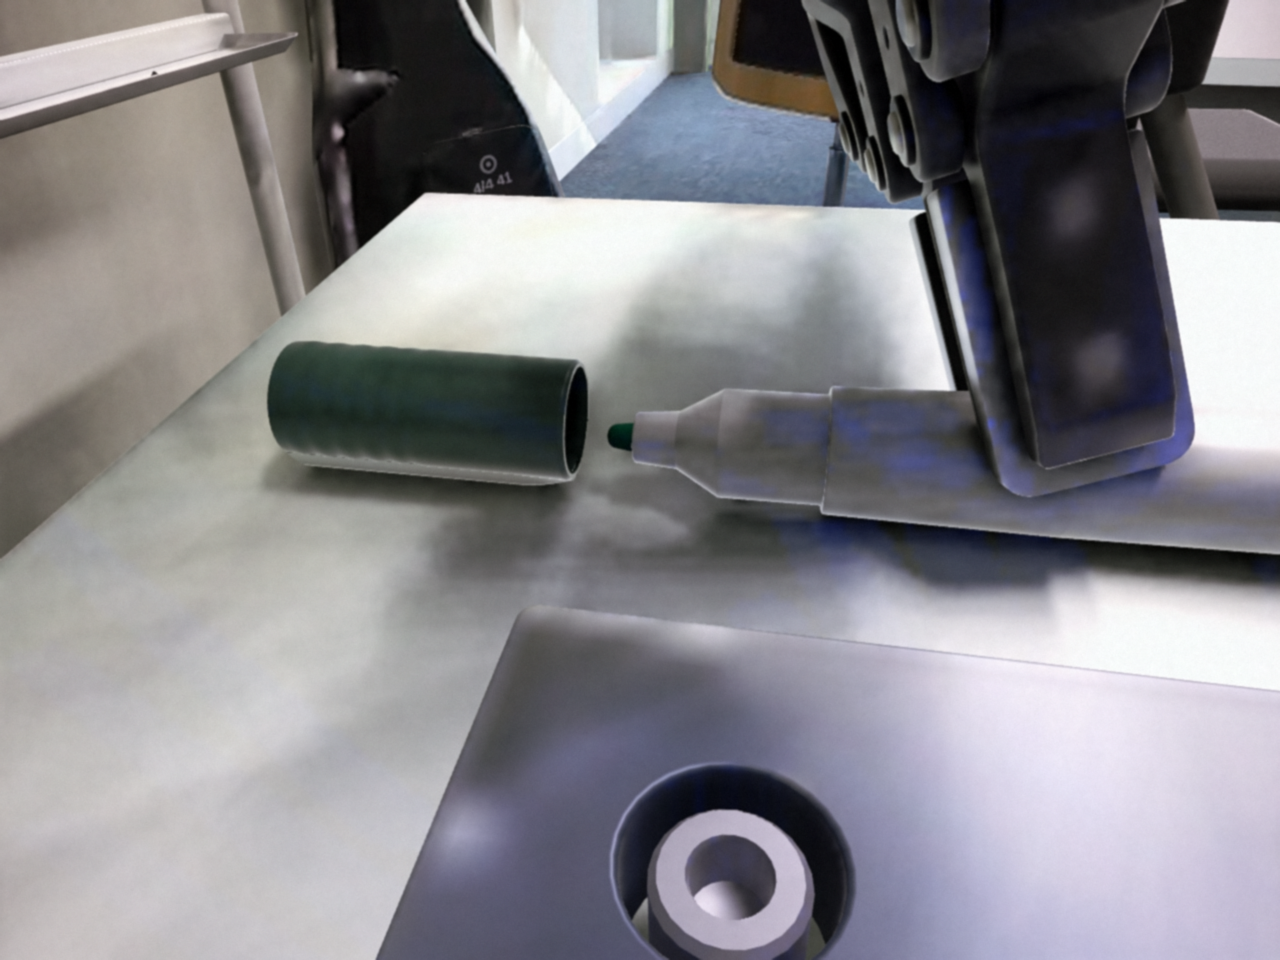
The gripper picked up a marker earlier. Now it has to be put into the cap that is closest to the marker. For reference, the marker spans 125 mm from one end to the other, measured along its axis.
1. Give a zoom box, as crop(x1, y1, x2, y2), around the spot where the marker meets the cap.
crop(490, 270, 840, 620)
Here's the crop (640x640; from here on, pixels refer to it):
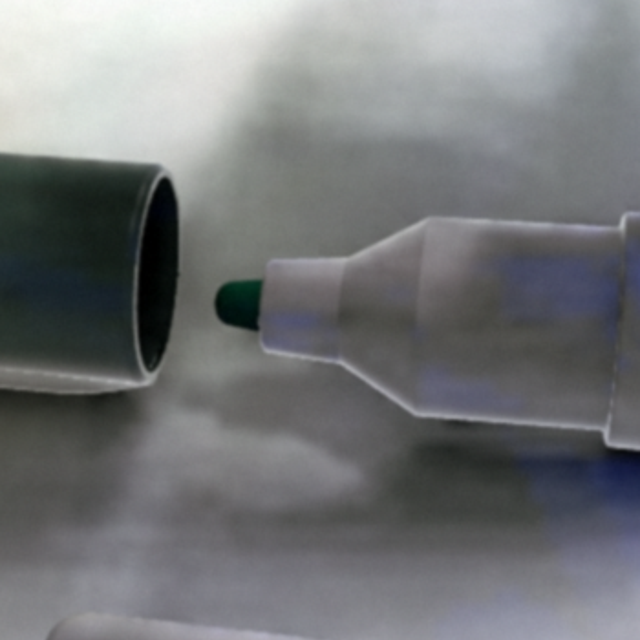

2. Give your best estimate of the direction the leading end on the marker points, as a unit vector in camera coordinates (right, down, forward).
[-0.98, -0.08, 0.16]

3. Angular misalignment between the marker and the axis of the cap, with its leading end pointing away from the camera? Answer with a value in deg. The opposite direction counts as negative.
1

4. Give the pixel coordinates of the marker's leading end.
(215, 302)

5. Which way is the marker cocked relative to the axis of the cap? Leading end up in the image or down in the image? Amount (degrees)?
Down, 1°

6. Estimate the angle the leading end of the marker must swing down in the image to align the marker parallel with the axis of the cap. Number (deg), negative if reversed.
-1

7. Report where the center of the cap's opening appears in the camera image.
(158, 275)

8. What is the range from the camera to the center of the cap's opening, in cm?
12.7 cm

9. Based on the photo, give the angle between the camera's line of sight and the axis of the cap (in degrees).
78°
